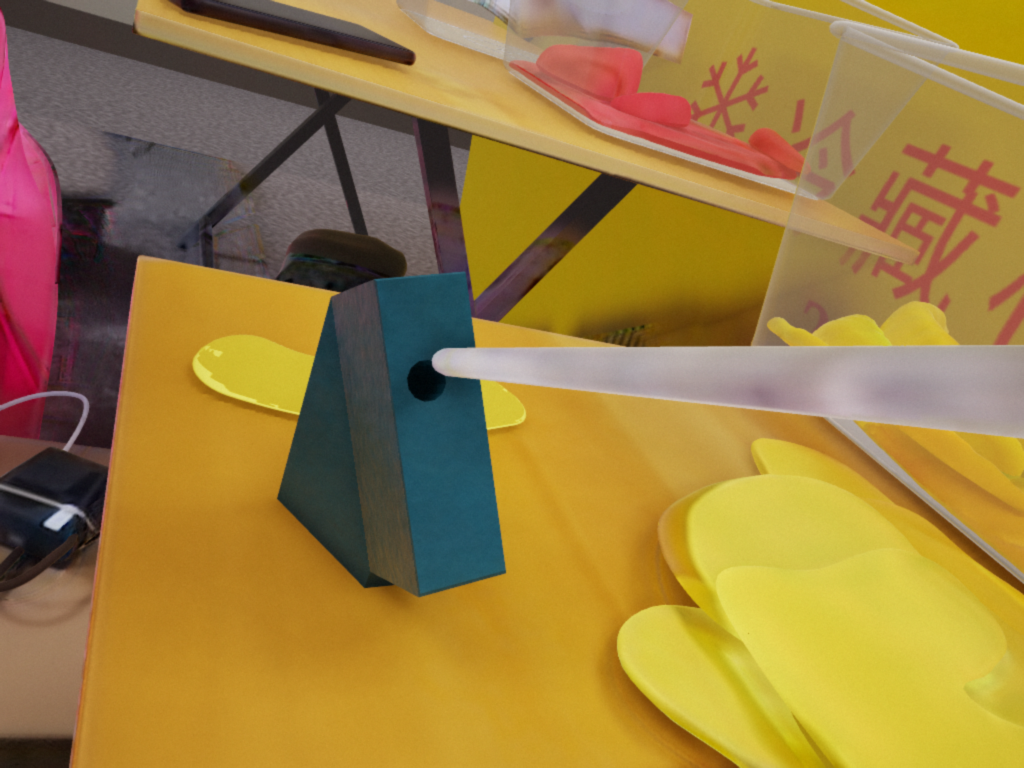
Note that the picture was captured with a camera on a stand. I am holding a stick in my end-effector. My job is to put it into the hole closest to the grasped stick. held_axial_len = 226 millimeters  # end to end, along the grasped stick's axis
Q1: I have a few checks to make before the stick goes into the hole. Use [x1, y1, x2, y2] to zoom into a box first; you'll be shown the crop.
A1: [380, 280, 540, 440]
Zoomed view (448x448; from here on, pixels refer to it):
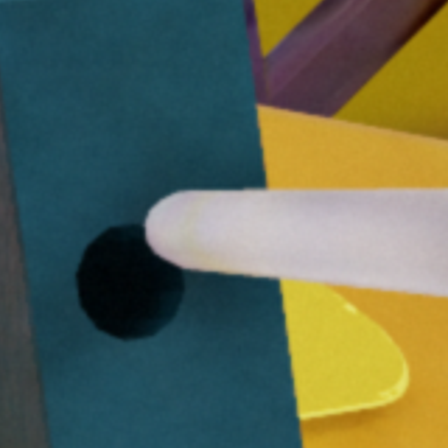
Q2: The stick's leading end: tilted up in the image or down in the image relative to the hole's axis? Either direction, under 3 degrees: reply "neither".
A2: up
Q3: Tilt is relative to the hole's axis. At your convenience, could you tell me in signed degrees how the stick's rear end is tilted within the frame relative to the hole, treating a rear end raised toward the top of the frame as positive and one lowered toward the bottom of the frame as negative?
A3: -4°
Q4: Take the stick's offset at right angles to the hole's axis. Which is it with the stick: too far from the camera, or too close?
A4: Too far from the camera, 3 mm.
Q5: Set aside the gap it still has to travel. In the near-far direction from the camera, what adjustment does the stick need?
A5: Move it nearer the camera.
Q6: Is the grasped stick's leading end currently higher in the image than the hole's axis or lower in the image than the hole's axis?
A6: higher
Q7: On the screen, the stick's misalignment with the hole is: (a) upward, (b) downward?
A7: (a) upward
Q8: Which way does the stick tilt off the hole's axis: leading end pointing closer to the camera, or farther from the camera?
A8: closer
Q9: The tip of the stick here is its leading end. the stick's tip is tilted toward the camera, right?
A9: yes
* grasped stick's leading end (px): [166, 228]
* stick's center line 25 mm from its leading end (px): [361, 238]
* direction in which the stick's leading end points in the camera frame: [-0.51, -0.04, 0.86]
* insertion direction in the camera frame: [-0.47, 0.02, 0.88]
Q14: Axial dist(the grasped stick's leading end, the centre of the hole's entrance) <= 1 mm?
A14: yes
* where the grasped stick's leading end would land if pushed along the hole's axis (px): [163, 228]
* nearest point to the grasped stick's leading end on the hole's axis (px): [134, 282]
